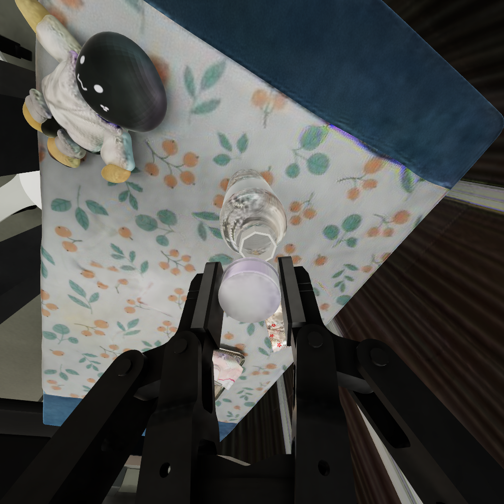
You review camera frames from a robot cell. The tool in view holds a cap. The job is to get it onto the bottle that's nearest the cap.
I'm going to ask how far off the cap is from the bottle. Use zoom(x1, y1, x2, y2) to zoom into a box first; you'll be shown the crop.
zoom(180, 210, 320, 350)
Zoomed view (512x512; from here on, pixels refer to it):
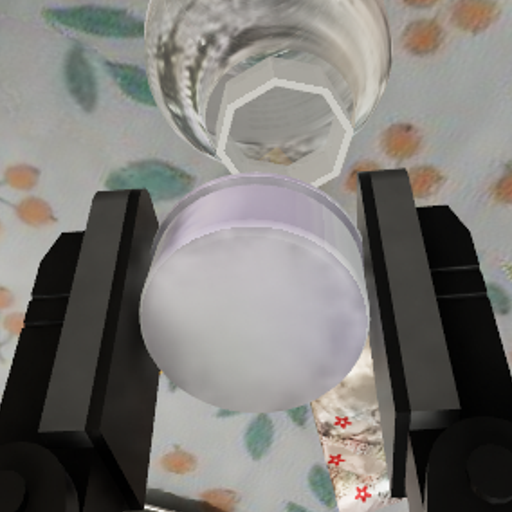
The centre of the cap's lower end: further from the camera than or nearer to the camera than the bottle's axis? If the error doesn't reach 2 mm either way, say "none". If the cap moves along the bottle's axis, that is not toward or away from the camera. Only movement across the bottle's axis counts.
none
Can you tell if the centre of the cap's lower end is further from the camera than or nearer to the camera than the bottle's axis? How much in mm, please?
1.4 mm further
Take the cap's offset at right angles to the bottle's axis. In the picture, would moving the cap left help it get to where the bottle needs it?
No
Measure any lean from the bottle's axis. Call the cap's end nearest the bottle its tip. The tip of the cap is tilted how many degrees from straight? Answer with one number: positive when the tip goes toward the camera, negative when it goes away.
-6°
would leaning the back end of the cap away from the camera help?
yes
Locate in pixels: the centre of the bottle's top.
(284, 141)
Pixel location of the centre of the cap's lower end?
(258, 269)
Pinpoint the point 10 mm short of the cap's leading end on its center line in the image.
(255, 310)
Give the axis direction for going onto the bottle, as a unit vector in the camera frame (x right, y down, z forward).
[-0.06, -0.48, 0.87]
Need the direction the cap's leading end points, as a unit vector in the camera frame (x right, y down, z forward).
[0.03, -0.40, 0.92]
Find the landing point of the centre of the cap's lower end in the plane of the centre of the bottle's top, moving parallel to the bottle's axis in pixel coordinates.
(248, 152)
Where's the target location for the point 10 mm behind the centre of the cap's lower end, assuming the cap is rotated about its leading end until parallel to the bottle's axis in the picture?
(262, 315)
